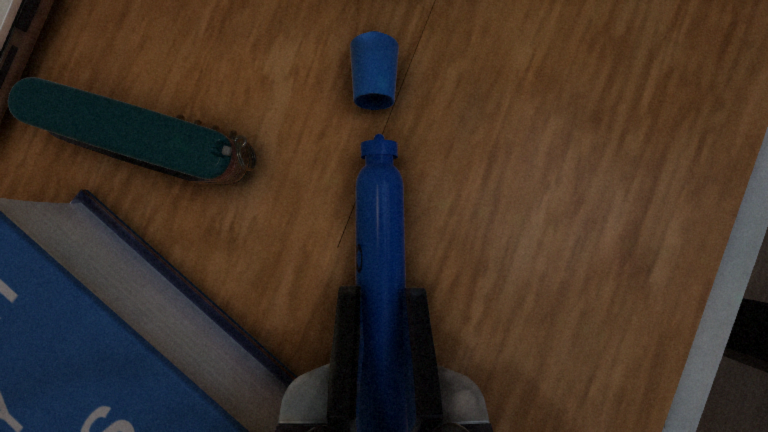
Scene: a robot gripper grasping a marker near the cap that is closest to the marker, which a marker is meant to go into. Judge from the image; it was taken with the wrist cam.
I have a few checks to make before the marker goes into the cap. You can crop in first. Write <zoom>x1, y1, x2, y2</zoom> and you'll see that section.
<zoom>270, 20, 510, 260</zoom>
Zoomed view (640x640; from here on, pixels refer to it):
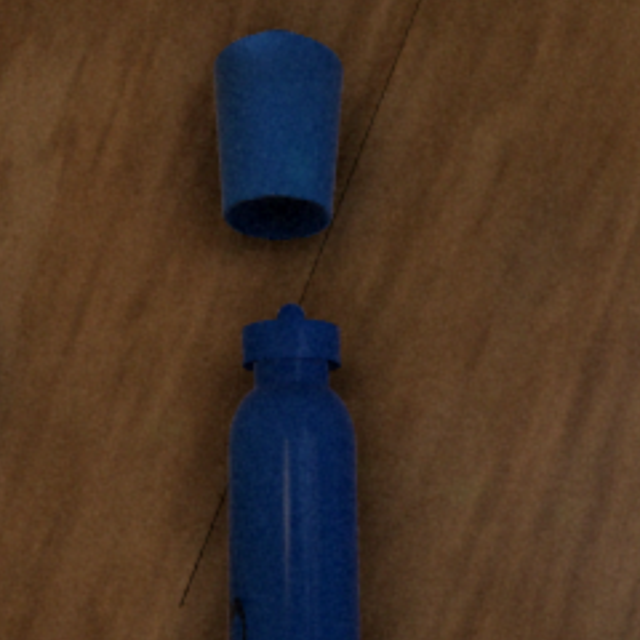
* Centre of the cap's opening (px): (277, 219)
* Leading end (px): (290, 303)
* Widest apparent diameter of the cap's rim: 100 px
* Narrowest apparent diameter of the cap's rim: 42 px
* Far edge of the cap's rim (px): (277, 239)
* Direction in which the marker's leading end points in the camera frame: [-0.01, -1.00, -0.01]
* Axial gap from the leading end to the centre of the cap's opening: 14.1 mm
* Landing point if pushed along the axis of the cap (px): (291, 198)
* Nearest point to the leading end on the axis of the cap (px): (277, 318)
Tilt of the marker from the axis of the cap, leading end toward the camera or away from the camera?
Toward
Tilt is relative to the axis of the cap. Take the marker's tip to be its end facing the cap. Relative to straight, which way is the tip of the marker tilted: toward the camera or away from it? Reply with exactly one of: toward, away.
toward
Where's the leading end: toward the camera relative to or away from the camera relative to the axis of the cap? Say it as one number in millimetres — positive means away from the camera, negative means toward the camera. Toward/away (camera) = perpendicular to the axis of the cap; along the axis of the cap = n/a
-6.7
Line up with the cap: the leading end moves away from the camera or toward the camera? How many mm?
Away, 6.7 mm
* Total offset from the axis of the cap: 7.0 mm
